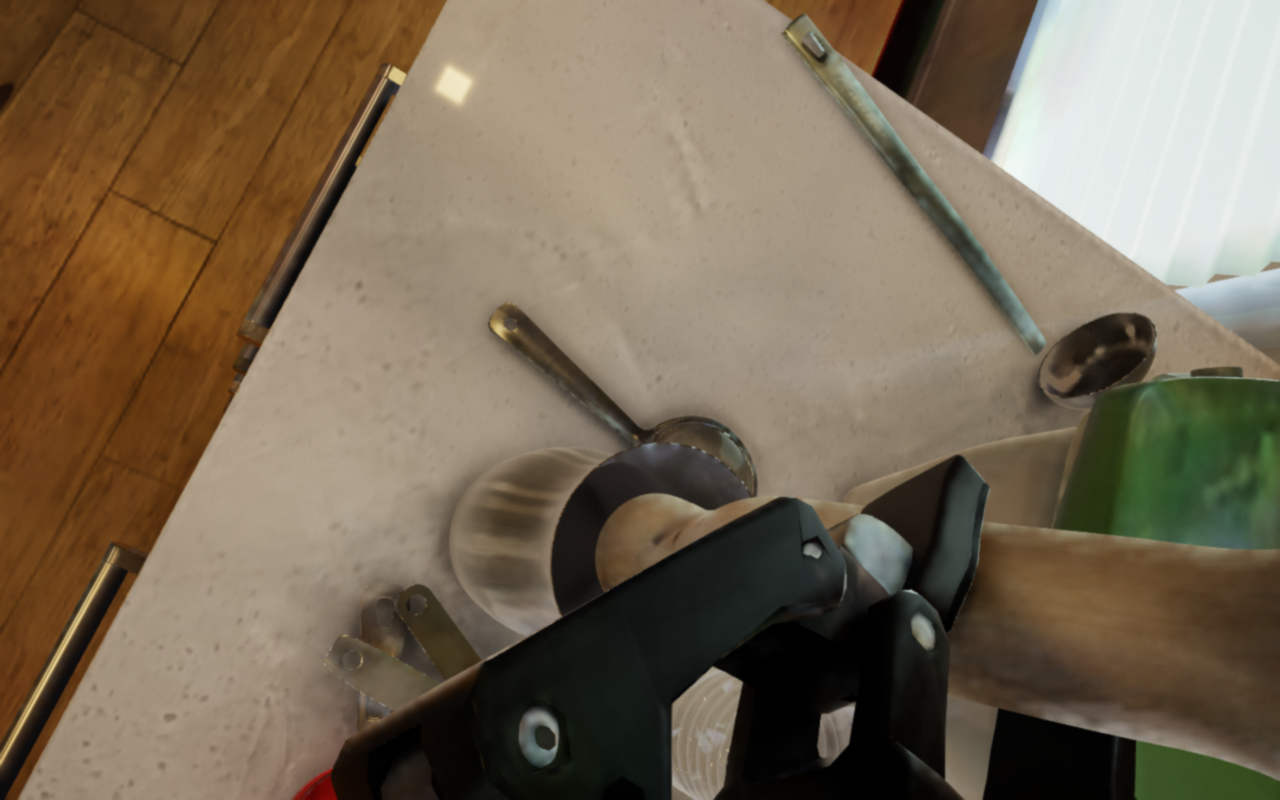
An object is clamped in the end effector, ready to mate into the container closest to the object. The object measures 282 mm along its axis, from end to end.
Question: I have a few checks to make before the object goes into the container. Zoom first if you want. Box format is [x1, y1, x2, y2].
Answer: [360, 310, 800, 750]
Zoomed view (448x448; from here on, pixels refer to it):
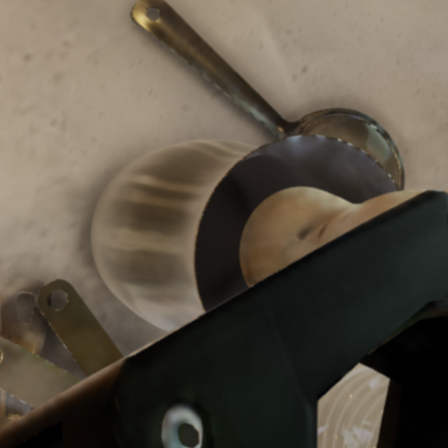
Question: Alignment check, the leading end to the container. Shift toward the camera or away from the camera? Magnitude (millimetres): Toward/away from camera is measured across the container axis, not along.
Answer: 4.9 mm away
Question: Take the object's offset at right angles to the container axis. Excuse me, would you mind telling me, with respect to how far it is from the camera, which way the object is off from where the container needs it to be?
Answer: Too near the camera
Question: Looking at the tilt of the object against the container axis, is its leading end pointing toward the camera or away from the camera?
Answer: away
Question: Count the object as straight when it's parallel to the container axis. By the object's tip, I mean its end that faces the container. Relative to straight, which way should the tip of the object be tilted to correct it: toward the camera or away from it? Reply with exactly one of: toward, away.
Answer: toward
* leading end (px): x=300, y=251
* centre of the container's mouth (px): x=309, y=254
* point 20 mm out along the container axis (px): x=335, y=258
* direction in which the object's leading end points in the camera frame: [-0.29, 0.09, 0.95]
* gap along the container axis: 2.9 mm
